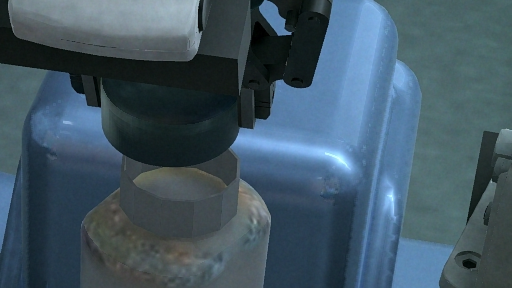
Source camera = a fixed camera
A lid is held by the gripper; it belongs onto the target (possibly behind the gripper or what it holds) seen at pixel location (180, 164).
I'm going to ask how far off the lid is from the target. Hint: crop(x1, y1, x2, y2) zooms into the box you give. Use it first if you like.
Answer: crop(20, 28, 280, 288)
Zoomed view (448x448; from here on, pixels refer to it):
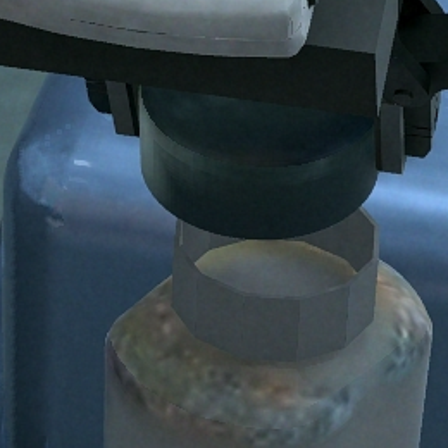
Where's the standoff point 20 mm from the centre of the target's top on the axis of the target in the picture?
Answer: (280, 173)
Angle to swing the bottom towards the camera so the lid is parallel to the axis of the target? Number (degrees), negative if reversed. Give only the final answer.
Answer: 4
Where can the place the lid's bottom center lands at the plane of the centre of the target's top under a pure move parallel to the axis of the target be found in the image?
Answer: (254, 256)
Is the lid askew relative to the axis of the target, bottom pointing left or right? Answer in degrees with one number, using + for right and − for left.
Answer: 1
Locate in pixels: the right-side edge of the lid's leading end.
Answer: (379, 167)
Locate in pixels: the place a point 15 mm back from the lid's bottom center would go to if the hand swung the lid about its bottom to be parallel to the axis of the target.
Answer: (262, 113)
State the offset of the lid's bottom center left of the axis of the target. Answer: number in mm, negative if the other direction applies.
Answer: 5.6
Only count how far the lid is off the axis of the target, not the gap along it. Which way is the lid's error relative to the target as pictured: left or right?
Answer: Left
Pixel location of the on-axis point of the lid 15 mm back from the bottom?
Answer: (261, 116)
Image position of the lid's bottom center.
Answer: (259, 162)
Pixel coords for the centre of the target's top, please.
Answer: (277, 235)
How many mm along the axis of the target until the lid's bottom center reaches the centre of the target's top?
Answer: 30.0 mm
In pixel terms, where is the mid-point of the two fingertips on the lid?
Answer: (266, 120)
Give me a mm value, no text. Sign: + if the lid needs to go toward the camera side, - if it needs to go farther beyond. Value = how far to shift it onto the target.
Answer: -9.4
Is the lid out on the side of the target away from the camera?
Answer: No
